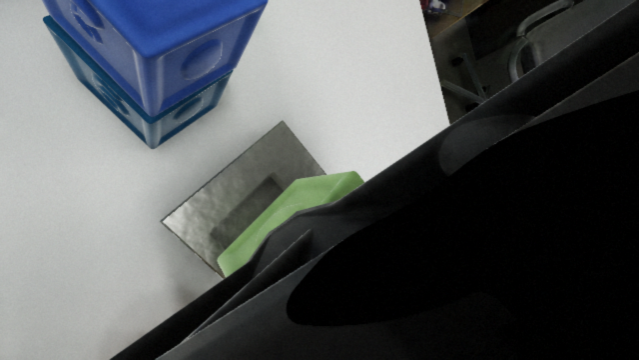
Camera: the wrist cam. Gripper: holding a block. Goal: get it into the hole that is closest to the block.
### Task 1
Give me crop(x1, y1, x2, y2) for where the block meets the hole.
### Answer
crop(80, 40, 400, 360)
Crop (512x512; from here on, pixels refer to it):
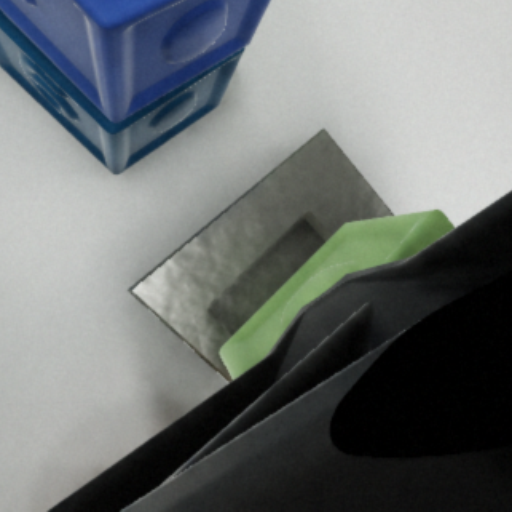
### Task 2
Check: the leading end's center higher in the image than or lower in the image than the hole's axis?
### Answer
Lower
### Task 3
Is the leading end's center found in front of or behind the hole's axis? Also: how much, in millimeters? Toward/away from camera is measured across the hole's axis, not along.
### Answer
In front, 0.9 mm
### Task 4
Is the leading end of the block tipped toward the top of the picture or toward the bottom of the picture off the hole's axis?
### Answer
Up
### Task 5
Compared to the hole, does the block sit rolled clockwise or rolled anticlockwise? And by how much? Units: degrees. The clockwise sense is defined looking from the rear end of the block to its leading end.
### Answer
Anticlockwise, 1°
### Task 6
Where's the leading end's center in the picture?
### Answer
x=343, y=338
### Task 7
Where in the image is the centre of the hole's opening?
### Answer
x=308, y=304
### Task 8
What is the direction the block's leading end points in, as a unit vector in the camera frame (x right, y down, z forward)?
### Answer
[-0.46, 0.05, 0.88]
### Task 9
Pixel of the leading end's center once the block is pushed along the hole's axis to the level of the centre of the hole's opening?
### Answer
x=302, y=329
